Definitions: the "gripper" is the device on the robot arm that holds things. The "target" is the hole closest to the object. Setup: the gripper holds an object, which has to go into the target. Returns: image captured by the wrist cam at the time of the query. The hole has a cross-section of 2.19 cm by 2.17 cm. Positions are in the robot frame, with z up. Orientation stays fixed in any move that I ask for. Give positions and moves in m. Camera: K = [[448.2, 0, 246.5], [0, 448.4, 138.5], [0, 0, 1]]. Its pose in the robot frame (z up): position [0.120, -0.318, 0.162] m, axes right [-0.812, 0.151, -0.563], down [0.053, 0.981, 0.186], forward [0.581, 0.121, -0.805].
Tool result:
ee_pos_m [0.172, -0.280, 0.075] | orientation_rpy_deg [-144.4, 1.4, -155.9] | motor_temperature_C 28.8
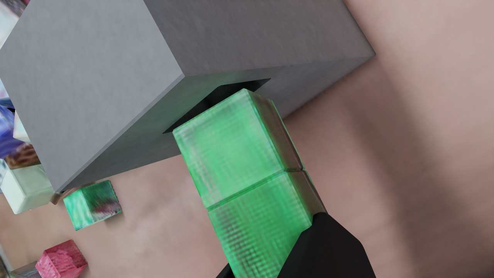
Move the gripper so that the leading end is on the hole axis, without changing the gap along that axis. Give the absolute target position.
[0.173, -0.280, 0.075]

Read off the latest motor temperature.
28.8 C
